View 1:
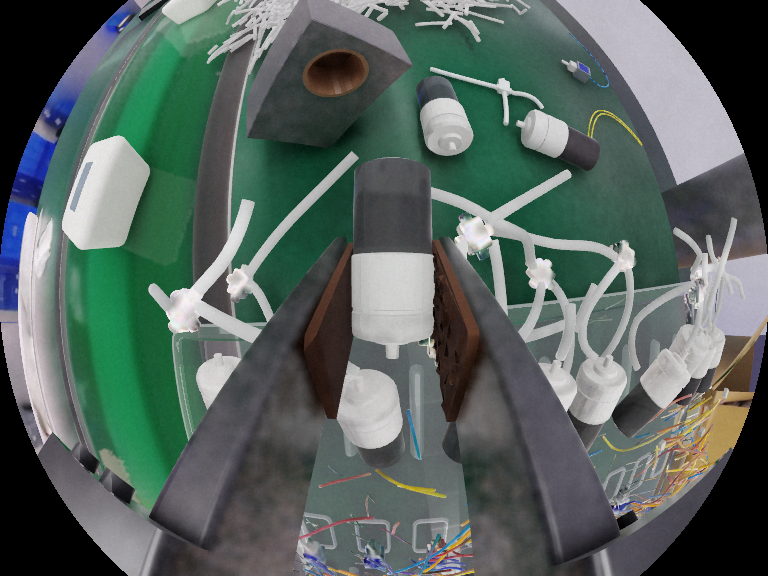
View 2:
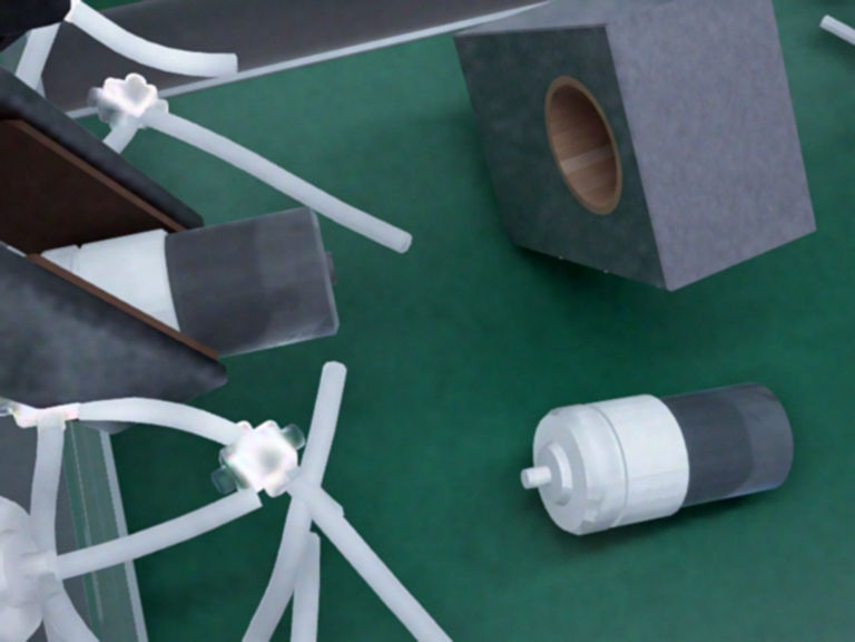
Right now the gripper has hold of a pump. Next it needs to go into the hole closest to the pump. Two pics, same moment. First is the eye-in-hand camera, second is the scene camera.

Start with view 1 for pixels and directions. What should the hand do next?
Tilt the pump's tail end 14.8° right and 5.9° toward the camera, pivoting on its leading end. Shift the pump 10.1 mm left and 5.6 mm away from the camera. Then push it straight in.
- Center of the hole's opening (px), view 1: [336, 74]
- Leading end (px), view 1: [392, 167]
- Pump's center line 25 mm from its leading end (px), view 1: [392, 242]
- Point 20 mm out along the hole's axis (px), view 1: [343, 101]
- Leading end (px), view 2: [334, 267]
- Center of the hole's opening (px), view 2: [581, 146]
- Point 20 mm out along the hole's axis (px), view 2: [498, 177]
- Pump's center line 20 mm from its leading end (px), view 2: [228, 289]
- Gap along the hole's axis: 61.2 mm
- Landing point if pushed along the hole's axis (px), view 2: [611, 162]
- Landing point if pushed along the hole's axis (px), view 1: [355, 59]
